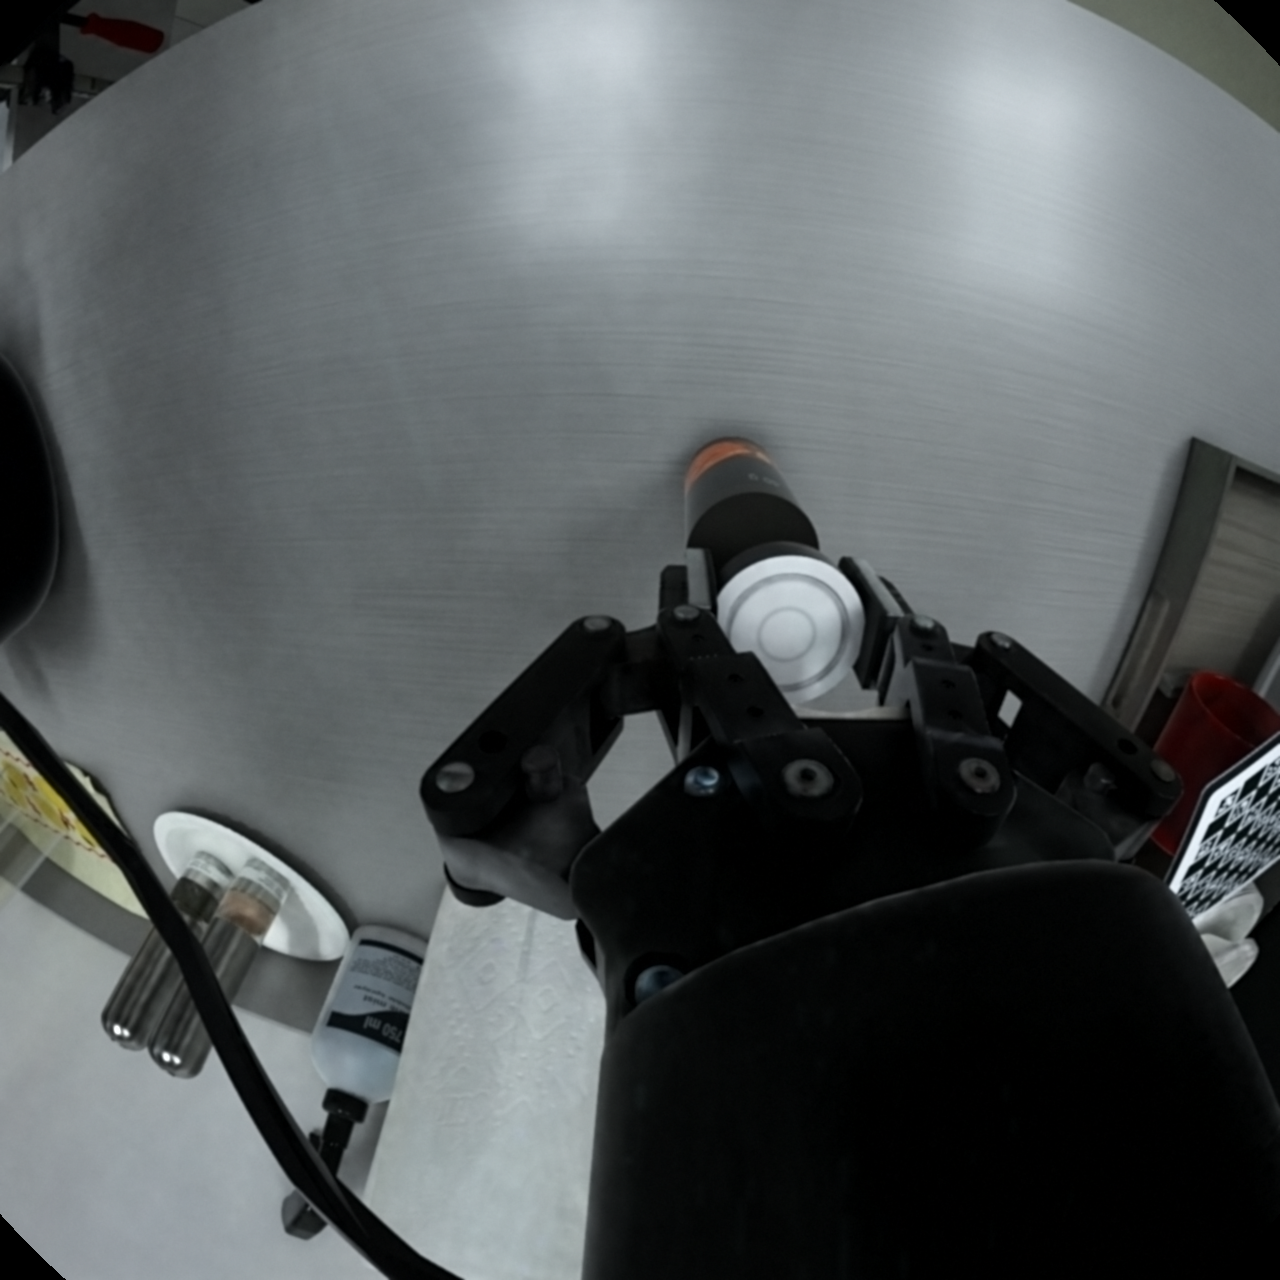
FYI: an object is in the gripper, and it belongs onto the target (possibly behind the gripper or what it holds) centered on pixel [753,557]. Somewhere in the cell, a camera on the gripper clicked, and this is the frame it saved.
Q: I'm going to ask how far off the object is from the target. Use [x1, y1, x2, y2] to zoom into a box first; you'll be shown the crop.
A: [580, 460, 900, 780]
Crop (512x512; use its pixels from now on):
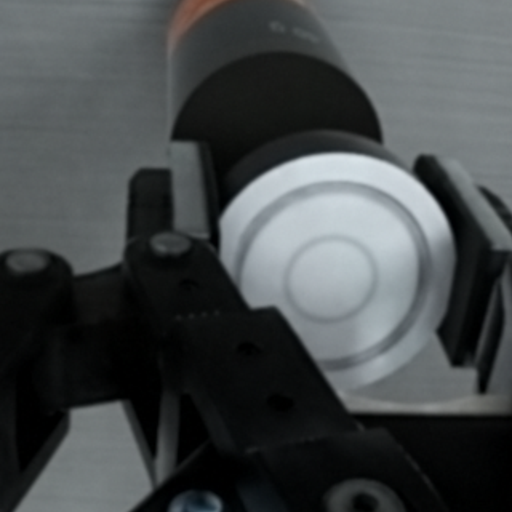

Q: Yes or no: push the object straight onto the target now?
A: No. Tilt the object's tail end 2.6 degrees to the left and 5.1 degrees further from the camera, pivoting on its leading end. Move the object 2.6 mm to the left and 7.5 mm nearer to the camera. Then guide it straight on.

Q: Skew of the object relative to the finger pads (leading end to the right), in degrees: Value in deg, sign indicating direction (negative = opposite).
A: 1.0

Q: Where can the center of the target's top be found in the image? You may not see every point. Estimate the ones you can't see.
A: (277, 156)

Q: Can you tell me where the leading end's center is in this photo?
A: (318, 248)

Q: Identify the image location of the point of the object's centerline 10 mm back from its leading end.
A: (328, 273)

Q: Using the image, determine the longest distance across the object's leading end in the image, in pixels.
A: 241

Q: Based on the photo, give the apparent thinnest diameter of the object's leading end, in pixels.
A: 220

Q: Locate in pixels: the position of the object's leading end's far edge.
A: (344, 350)

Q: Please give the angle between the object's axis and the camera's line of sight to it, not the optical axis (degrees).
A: 24.7

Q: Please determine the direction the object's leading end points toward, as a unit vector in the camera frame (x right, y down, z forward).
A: [0.05, -0.42, 0.90]

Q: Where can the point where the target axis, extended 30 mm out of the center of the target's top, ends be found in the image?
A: (296, 230)

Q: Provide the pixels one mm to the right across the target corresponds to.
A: 5.4

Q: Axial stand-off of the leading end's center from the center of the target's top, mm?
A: 24.1 mm

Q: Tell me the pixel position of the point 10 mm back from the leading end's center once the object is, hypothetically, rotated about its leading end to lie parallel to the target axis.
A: (326, 278)

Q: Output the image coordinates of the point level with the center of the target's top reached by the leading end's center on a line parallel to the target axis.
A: (300, 187)

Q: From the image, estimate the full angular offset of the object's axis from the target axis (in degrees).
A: 5.7
